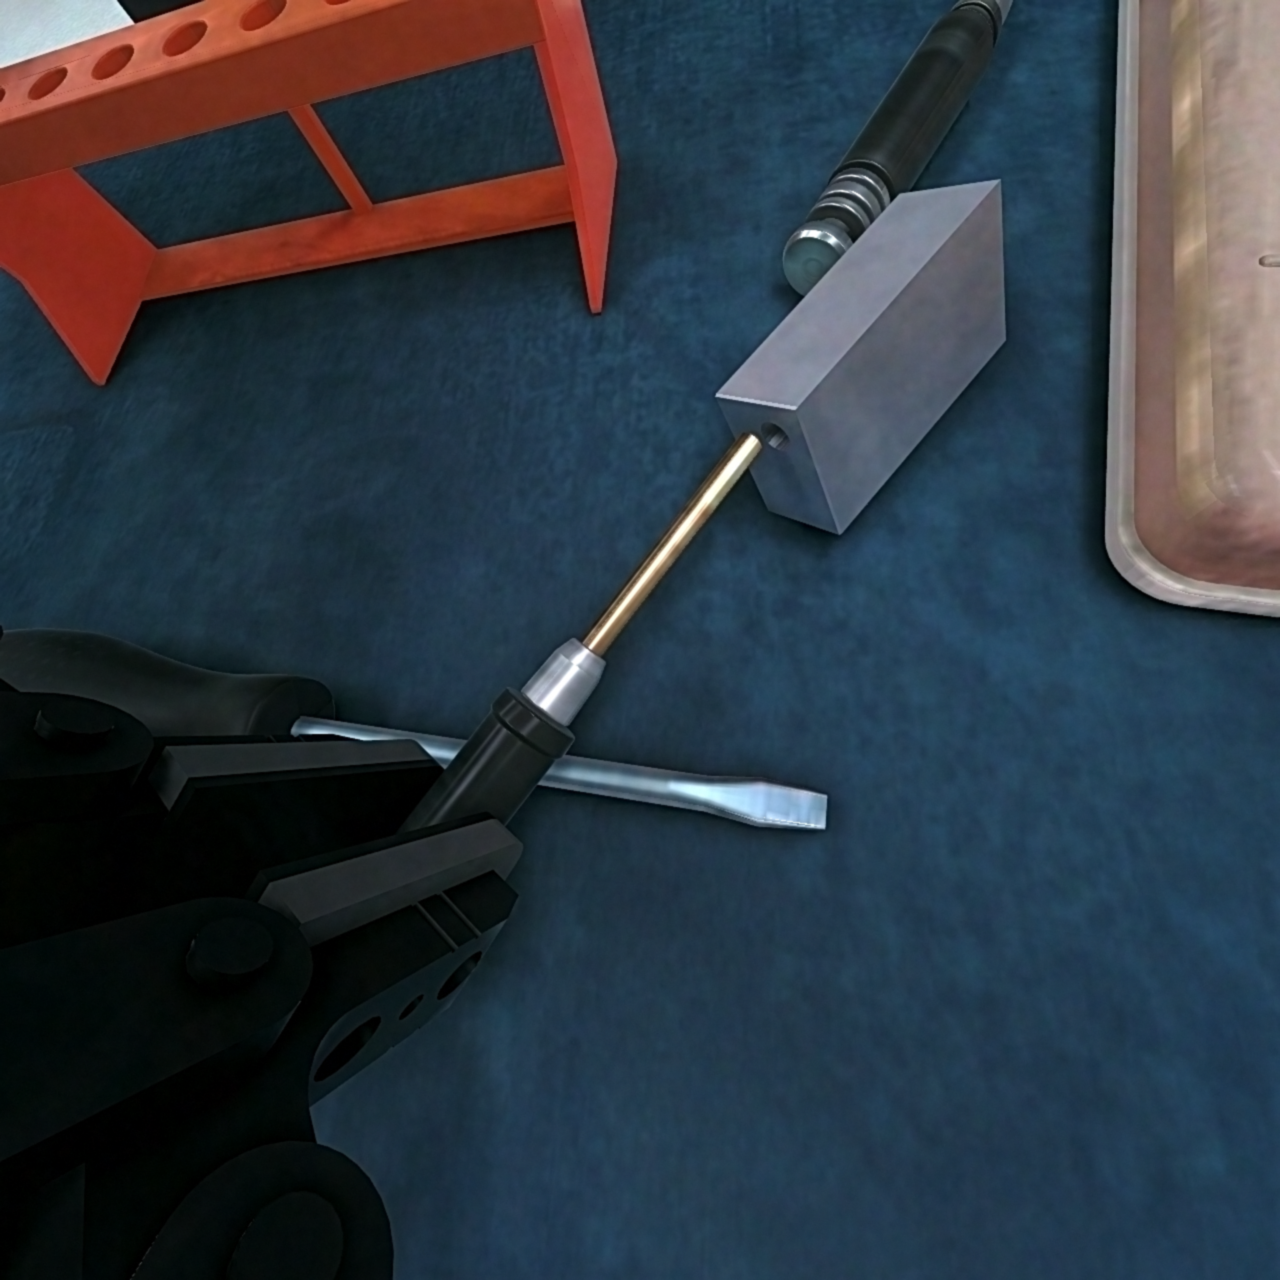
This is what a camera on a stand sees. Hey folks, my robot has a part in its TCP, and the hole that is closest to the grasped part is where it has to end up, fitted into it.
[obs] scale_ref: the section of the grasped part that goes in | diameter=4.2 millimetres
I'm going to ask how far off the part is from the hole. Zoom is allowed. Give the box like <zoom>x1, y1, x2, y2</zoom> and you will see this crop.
<zoom>600, 350, 880, 630</zoom>
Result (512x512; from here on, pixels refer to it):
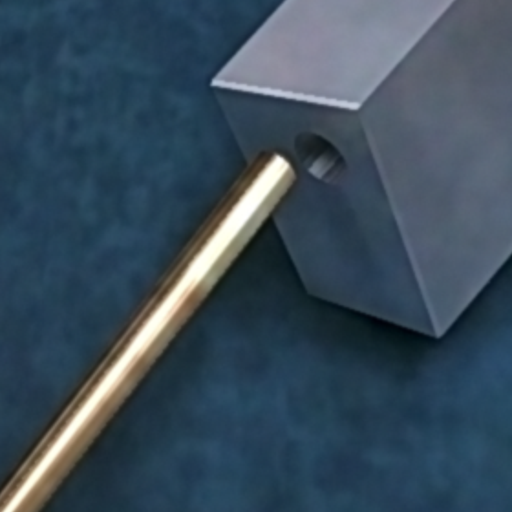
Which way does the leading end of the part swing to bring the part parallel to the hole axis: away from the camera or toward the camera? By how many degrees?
away, 1 deg
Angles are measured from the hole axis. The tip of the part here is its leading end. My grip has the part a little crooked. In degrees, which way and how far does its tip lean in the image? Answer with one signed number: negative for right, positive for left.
4°
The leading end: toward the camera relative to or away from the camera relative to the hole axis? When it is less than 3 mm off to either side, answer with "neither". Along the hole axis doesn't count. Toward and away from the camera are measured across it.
neither
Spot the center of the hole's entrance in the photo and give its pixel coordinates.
x=321, y=158
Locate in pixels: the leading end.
x=282, y=160
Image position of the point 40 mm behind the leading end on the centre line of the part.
x=11, y=509
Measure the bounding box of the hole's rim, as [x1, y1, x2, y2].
[294, 131, 348, 185]
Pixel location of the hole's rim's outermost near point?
x=333, y=145
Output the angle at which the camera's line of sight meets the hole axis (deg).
61 deg
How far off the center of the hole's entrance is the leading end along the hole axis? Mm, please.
3.9 mm
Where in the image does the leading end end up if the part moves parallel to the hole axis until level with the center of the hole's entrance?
x=310, y=129
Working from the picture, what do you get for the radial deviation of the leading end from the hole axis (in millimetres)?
3.5 mm
